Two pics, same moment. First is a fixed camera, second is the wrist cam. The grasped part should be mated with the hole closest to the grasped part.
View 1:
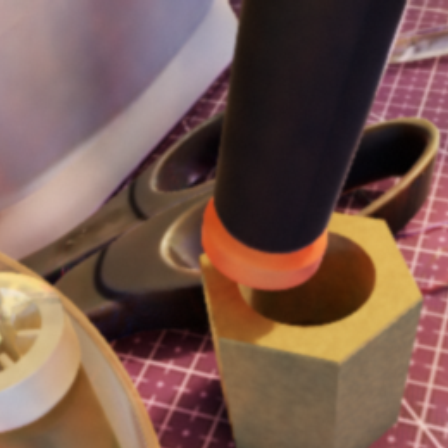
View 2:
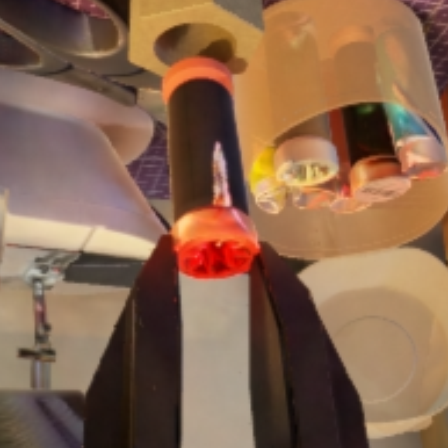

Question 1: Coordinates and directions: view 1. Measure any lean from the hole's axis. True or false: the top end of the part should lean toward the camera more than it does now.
False

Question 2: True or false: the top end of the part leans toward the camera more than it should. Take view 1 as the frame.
True

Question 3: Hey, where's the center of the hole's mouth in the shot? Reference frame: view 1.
(306, 275)

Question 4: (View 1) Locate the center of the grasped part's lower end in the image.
(261, 244)

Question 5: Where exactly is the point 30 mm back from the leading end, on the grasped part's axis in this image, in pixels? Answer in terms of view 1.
(310, 54)

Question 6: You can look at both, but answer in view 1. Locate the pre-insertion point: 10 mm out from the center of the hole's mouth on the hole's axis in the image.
(306, 225)

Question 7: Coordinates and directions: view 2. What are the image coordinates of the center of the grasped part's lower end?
(197, 83)

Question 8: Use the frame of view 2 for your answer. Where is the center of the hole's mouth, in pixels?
(195, 47)

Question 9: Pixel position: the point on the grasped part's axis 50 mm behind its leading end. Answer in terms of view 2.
(213, 240)

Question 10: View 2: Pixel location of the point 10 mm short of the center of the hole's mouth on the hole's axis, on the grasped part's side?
(196, 79)

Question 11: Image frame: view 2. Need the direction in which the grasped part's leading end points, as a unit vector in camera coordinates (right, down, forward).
[-0.11, -0.69, 0.72]

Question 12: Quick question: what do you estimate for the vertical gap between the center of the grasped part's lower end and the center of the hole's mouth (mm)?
6.7 mm

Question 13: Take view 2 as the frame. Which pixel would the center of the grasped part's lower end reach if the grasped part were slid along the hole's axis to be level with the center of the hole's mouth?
(197, 62)

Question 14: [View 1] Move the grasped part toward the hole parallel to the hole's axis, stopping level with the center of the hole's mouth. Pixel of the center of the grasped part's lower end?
(264, 276)
